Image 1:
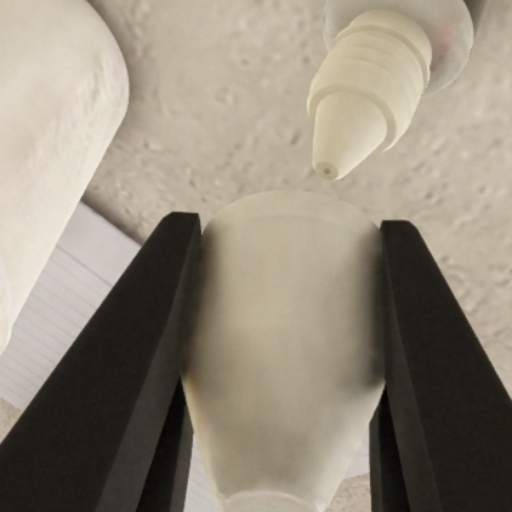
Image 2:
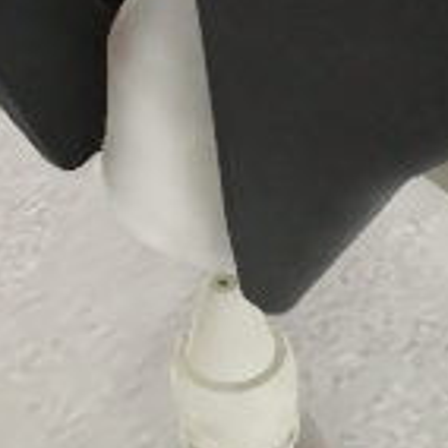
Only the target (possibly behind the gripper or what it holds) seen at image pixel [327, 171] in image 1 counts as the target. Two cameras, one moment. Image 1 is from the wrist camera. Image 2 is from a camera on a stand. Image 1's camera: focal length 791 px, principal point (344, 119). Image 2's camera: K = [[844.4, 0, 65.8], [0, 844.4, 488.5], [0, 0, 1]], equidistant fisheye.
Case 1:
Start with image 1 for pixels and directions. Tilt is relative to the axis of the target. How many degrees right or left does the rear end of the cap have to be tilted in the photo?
15° left.
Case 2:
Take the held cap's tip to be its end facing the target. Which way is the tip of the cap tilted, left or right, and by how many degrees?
Left, 15 degrees
